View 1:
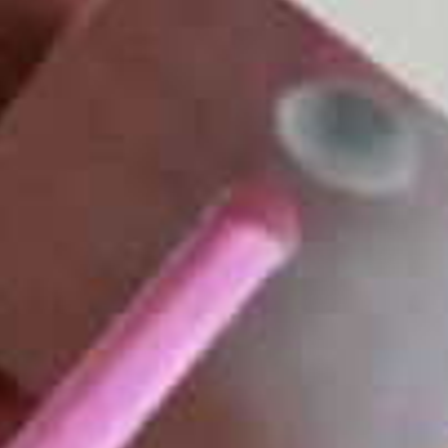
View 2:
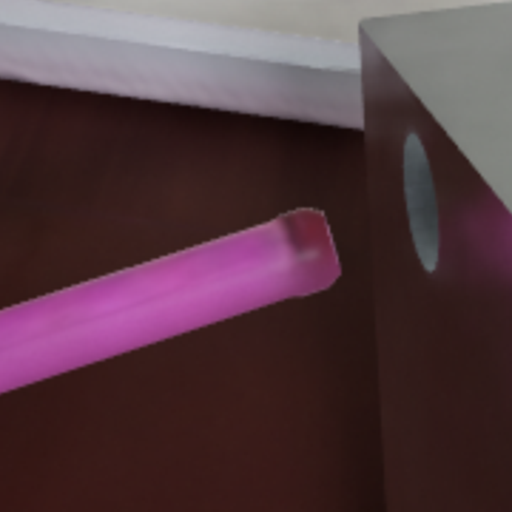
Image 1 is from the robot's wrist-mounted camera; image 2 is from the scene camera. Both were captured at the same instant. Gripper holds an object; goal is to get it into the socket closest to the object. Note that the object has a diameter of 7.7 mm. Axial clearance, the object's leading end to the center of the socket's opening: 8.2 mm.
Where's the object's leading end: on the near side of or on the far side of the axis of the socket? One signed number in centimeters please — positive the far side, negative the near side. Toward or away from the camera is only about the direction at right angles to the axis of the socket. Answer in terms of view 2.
0.3
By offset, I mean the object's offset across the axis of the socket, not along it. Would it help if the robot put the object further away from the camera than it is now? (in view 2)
No
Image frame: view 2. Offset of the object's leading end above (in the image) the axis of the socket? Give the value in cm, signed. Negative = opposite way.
-0.2
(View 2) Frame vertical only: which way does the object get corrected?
Toward the top
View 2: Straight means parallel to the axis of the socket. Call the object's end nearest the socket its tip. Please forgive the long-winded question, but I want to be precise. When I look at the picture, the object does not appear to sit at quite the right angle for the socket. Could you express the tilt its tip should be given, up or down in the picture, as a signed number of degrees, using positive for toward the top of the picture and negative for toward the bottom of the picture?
-9°
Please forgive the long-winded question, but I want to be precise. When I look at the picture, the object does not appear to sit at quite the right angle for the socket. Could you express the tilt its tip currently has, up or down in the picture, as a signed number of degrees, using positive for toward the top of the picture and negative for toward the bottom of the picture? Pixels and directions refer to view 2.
+9°
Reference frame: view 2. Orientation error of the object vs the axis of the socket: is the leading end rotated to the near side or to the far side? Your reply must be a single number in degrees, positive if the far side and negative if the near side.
-11
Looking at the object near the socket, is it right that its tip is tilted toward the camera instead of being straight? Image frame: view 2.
Yes
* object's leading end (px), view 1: (270, 205)
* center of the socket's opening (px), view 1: (345, 139)
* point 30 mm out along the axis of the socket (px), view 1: (197, 387)
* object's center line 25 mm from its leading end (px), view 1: (95, 411)
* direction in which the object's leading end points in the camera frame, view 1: [0.65, -0.70, 0.31]
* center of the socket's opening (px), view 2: (420, 201)
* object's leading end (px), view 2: (332, 242)
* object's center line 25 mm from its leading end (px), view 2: (72, 327)
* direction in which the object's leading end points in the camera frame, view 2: [0.95, -0.29, 0.11]
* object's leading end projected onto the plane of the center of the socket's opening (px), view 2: (417, 229)
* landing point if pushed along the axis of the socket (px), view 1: (308, 142)
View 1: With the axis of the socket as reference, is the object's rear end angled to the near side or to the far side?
far side
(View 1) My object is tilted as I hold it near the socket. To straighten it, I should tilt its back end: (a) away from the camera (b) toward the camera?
b
